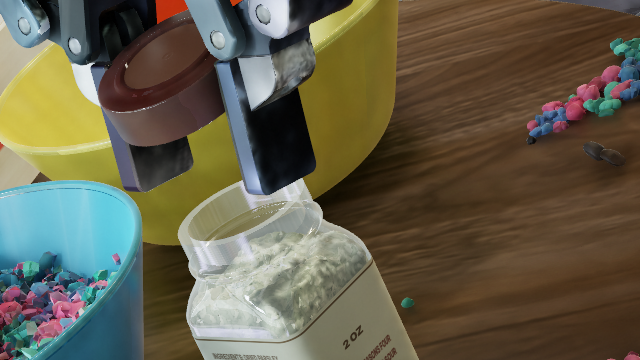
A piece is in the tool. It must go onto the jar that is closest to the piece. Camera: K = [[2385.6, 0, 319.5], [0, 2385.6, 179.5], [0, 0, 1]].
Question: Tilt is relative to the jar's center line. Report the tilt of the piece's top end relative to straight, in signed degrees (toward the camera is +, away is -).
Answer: +7°
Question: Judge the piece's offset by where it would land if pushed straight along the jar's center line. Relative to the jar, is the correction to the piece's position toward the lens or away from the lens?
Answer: Toward the lens
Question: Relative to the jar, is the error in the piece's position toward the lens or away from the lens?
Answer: Away from the lens
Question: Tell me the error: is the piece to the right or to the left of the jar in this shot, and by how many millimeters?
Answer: To the right, 1.6 millimeters
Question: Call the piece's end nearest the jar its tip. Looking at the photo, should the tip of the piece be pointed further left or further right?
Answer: It should be pointed further left.
